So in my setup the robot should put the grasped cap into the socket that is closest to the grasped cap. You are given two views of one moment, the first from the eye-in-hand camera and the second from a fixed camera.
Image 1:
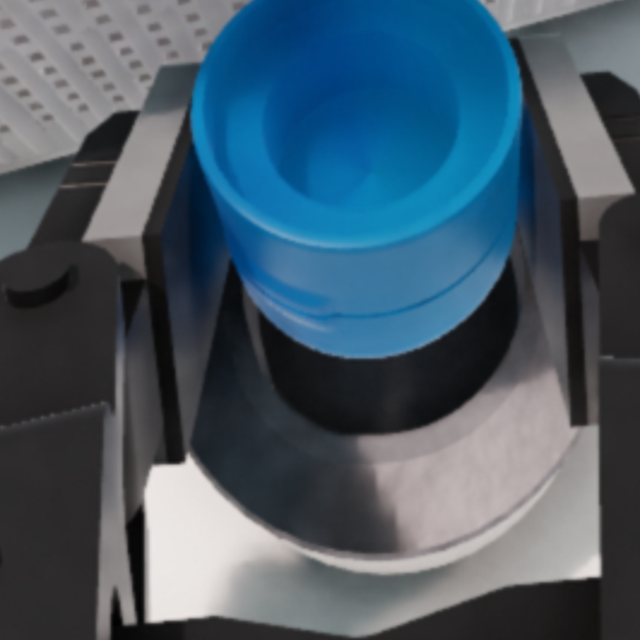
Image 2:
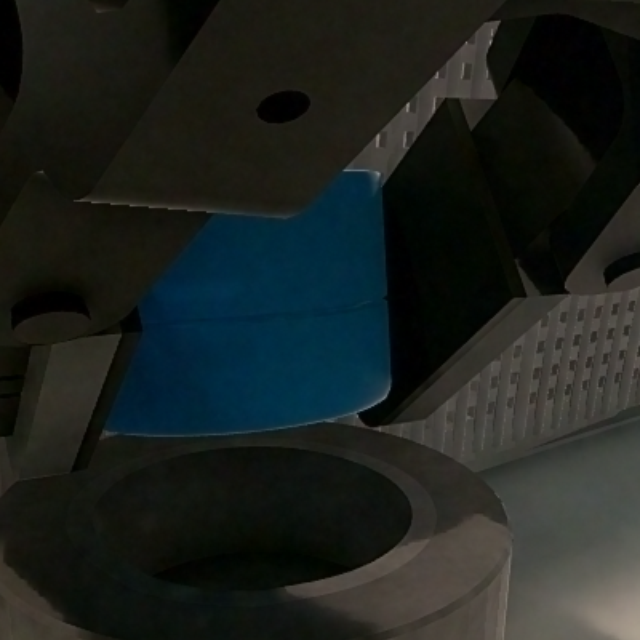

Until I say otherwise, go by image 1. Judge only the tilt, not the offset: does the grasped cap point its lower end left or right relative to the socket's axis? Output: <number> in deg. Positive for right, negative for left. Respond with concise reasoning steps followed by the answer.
Lower end at x=375, y=212
20 mm back along its center line: x=361, y=111
If it were straight, that would be at x=366, y=151
The difference has a component of 6.5 px left
At about 9.69 px/mm, that's 6.5 / 9.69 = 0.7 mm
Its rear end leans asin(0.7 / 20) = 2° that way, so its lower end points right
Final answer: 2
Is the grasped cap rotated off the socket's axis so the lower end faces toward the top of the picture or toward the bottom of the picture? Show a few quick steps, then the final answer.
Lower end at x=375, y=212
20 mm back along its center line: x=361, y=111
If it were straight, that would be at x=366, y=151
The difference has a component of 41.6 px toward the top of the picture
At about 9.66 px/mm, that's 41.6 / 9.66 = 4.3 mm
Its rear end leans asin(4.3 / 20) = 12° that way, so its lower end points toward the bottom of the picture
Final answer: down
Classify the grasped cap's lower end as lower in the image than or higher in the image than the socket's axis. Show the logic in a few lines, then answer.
Lower end at x=375, y=212, socket at x=382, y=269
Gap along the axis ≈ 10.5 mm
Pushed straight in, it lands at x=379, y=238
Its miss has a component of 30.4 px toward the top of the picture
Scale that way ≈ 8.73 px/mm
Offset = 30.4 / 8.73 = 3.5 mm
Final answer: higher
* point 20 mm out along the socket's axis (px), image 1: x=374, y=218
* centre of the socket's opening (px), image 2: x=256, y=508
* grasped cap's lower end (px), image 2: x=243, y=408
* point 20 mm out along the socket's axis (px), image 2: x=256, y=333
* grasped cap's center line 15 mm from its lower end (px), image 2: x=230, y=270
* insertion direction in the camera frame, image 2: [-0.06, 0.94, 0.34]
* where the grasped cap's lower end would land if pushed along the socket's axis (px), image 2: x=243, y=495
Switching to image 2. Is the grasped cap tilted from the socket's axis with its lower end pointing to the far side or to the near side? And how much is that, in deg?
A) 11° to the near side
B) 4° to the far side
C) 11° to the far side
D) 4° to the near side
A
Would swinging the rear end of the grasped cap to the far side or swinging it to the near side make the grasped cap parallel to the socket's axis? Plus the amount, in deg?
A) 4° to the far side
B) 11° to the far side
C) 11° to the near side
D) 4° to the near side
C
